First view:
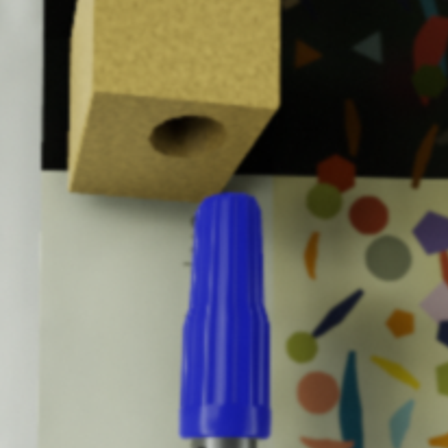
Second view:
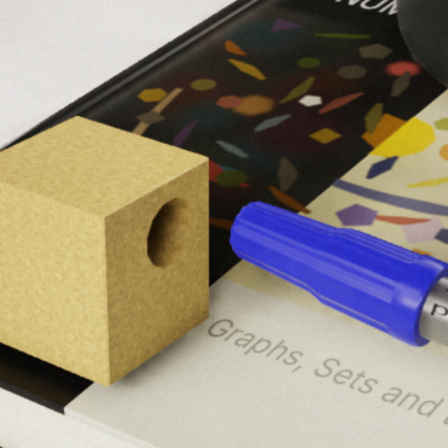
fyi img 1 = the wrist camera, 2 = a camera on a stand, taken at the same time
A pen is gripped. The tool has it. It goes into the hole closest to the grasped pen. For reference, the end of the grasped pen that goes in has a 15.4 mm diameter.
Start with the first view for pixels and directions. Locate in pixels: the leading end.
[228, 202]

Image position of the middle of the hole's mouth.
[187, 137]

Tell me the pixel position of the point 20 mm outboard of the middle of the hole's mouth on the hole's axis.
[186, 228]

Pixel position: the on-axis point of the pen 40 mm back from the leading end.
[224, 391]

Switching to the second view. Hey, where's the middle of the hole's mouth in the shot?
[169, 232]

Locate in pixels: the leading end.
[244, 226]

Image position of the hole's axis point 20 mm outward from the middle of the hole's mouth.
[240, 257]

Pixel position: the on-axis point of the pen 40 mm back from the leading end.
[395, 290]

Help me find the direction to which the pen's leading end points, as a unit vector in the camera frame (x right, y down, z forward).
[-0.84, -0.34, 0.42]

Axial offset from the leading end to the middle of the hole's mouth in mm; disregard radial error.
15.1 mm

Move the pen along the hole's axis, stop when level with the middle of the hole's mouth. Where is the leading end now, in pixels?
[191, 208]

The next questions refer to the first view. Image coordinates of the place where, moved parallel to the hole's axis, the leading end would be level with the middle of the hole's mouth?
[228, 133]

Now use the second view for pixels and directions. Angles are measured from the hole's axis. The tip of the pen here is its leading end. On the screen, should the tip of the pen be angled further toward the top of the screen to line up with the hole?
No

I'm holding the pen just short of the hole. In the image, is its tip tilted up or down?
Up

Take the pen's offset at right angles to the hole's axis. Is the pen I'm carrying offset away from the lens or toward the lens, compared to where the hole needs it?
It's offset away from the lens.

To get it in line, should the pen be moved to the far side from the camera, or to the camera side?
To the camera side, 5.3 mm.

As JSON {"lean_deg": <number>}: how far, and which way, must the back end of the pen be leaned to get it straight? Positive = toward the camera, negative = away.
{"lean_deg": 4}

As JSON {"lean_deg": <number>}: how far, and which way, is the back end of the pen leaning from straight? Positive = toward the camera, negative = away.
{"lean_deg": -4}

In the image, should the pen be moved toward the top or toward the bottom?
Bottom

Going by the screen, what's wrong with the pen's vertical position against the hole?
It's high

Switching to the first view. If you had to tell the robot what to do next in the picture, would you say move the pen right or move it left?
I'd say move it left.
